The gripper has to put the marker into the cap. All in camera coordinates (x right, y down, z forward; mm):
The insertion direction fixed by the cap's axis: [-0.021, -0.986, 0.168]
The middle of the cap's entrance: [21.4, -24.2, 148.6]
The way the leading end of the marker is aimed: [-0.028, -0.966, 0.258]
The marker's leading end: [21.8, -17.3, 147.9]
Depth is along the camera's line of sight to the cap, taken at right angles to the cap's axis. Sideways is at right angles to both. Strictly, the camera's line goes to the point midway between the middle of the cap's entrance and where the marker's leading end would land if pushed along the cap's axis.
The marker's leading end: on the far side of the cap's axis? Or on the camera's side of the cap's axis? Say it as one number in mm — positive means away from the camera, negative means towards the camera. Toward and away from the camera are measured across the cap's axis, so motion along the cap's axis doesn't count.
0.5
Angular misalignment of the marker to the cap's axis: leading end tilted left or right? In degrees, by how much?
1° left
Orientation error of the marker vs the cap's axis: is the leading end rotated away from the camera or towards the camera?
Away
